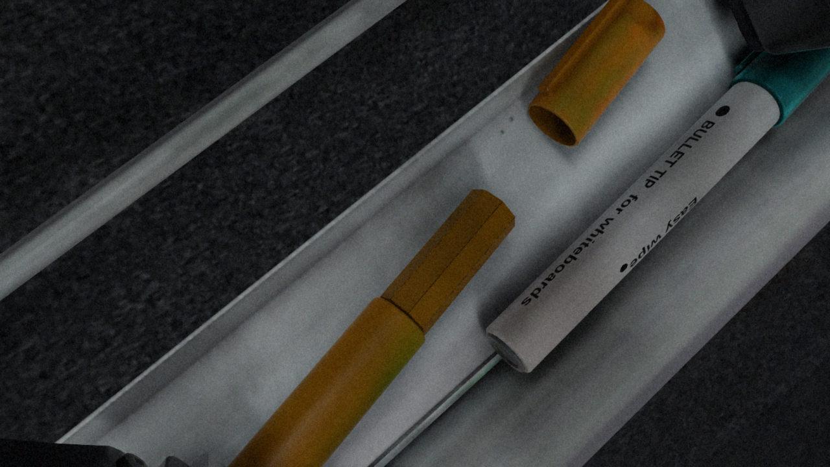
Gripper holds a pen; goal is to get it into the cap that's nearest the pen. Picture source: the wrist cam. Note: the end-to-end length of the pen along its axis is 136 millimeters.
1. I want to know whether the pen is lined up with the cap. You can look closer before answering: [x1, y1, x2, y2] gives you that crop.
[290, 70, 620, 400]
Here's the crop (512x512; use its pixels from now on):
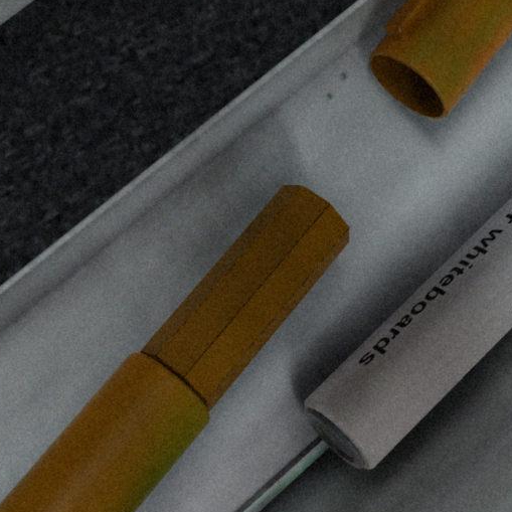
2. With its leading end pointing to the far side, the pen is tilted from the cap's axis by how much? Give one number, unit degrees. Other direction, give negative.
9
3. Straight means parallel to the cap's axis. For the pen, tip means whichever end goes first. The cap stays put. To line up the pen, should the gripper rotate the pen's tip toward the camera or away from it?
Rotate the tip 9° toward the camera.
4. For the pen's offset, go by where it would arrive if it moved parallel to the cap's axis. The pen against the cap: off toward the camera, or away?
toward the camera
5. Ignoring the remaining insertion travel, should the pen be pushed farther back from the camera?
Yes.
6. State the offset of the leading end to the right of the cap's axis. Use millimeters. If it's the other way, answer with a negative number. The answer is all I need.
1.9
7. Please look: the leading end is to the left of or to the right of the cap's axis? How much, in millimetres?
Right, 1.9 mm
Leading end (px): (316, 213)
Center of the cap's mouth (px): (406, 86)
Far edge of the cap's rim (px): (397, 98)
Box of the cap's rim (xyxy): [371, 55, 443, 116]
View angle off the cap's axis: 70°
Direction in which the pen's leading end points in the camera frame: [0.63, -0.72, 0.29]
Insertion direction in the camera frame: [0.64, -0.75, 0.14]
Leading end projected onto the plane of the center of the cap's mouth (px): (420, 88)
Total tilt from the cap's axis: 9°
